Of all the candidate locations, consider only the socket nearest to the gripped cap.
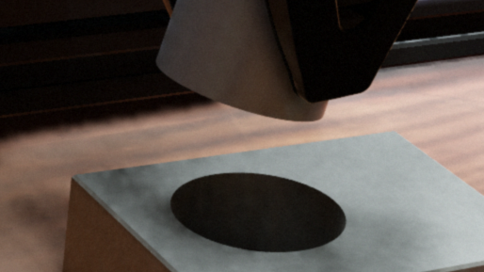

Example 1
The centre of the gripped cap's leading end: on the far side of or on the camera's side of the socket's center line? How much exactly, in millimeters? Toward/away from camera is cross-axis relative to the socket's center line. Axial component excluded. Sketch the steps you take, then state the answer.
Leading end at [240, 87], socket at [258, 210]
Gap along the axis ≈ 23.2 mm
Pushed straight in, it lands at [226, 200]
Its miss has a component of 6.3 px away from the camera
Scale that way ≈ 2.34 px/mm
Offset = 6.3 / 2.34 = 2.7 mm
=> far side, 2.7 mm
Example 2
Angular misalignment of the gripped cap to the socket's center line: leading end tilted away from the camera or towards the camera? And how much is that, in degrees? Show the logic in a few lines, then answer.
Leading end at [240, 87]
10 mm back along its center line: [257, 36]
If it were straight, that would be at [246, 36]
The difference has a component of 3.0 px away from the camera
At about 1.99 px/mm, that's 3.0 / 1.99 = 1.5 mm
Its top leans asin(1.5 / 10) = 9° that way, so its leading end points towards the camera
=> towards, 9 deg
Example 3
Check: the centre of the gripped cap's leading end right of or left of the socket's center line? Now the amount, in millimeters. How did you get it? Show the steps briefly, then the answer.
Leading end at [240, 87], socket at [258, 210]
Gap along the axis ≈ 23.2 mm
Pushed straight in, it lands at [226, 200]
Its miss has a component of 33.8 px left
Scale that way ≈ 5.38 px/mm
Offset = 33.8 / 5.38 = 6.3 mm
=> left, 6.3 mm
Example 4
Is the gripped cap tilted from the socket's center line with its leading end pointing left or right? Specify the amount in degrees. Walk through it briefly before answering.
Leading end at [240, 87]
10 mm back along its center line: [257, 36]
If it were straight, that would be at [246, 36]
The difference has a component of 10.5 px right
At about 5.54 px/mm, that's 10.5 / 5.54 = 1.9 mm
Its top leans asin(1.9 / 10) = 11° that way, so its leading end points left
=> left, 11 deg
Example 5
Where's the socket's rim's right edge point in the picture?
[346, 221]
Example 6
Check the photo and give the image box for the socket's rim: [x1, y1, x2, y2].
[170, 172, 345, 252]
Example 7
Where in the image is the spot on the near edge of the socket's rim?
[254, 250]
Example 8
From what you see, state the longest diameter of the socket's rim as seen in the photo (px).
176 px
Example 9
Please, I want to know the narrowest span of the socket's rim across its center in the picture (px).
77 px
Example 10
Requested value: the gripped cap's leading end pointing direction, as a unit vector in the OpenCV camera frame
[-0.33, 0.92, 0.20]
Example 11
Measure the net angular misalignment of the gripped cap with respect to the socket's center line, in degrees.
14 deg
